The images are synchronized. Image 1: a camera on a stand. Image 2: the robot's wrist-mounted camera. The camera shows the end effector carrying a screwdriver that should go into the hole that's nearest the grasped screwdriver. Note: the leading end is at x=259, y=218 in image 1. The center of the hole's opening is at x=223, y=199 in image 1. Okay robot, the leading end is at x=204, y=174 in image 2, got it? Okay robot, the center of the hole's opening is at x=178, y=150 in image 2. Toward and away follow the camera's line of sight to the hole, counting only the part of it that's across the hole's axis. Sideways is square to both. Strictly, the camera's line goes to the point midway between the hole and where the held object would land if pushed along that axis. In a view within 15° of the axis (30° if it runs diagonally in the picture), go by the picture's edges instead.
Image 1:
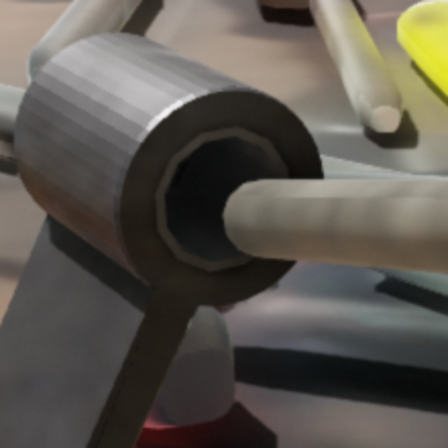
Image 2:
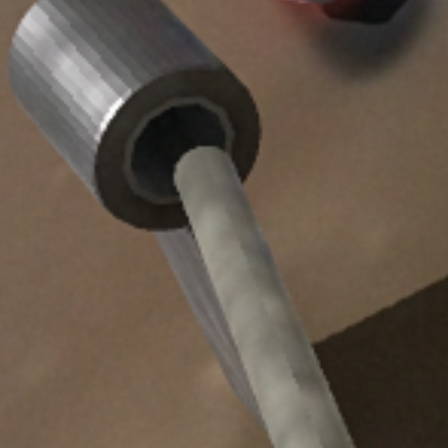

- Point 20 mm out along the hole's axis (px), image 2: x=283, y=265
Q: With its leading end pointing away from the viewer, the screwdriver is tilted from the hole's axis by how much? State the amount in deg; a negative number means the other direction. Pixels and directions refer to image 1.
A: 14
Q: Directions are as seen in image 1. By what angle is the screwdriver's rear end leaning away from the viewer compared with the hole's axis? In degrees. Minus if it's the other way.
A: -14
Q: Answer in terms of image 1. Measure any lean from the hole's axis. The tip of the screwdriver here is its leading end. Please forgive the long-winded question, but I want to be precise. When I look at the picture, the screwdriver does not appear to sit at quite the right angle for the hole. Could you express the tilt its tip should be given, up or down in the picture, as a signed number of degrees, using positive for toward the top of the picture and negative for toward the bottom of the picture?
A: +10°
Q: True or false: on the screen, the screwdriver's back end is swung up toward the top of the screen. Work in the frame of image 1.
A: True
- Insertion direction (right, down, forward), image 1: [-0.26, -0.20, 0.94]
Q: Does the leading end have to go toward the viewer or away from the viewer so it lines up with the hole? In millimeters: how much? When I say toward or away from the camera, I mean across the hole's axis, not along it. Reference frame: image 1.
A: 0.3 mm toward
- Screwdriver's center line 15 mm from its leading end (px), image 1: x=350, y=221
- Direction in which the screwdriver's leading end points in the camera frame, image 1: [-0.15, 0.07, 0.99]
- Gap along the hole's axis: 4.7 mm
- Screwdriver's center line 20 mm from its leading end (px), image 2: x=246, y=278
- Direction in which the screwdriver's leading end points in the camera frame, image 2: [-0.16, -0.36, 0.92]
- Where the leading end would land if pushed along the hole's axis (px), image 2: x=181, y=148
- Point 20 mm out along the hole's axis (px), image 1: x=373, y=287
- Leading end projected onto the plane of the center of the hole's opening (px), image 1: x=227, y=199
